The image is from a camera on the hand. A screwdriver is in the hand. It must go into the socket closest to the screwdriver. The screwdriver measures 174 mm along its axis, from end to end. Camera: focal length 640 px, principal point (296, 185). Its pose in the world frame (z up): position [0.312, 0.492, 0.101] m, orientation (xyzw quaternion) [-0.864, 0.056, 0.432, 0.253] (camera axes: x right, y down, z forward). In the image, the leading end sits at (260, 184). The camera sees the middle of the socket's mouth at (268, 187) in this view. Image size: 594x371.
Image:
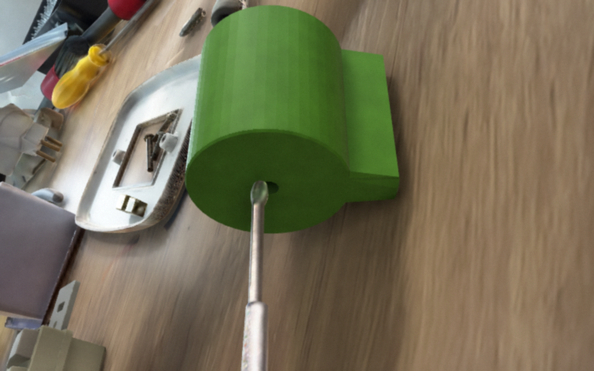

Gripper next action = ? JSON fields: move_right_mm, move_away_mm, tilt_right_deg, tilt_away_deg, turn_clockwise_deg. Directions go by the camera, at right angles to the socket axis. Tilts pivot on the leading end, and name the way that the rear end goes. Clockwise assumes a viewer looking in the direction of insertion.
{"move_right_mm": 2.0, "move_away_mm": 2.5, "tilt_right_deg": 0, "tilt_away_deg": 3, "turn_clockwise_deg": 0}
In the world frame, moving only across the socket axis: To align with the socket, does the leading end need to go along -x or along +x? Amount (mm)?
-x, 1 mm
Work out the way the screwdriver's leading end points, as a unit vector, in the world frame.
[-0.24, 0.97, -0.03]
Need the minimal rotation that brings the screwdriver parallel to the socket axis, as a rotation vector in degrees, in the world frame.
[2, 0, -2]
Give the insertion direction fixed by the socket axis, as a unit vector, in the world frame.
[-0.20, 0.98, 0.00]
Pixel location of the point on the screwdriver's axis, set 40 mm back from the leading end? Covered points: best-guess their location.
(253, 336)
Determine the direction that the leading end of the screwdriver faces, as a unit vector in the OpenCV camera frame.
[0.00, -0.75, 0.66]
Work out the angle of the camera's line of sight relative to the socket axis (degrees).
52.0°
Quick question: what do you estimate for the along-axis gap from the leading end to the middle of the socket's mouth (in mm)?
1 mm
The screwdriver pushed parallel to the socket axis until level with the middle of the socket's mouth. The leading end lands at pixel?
(260, 181)
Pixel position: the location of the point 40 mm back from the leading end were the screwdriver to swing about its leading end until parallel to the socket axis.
(253, 340)
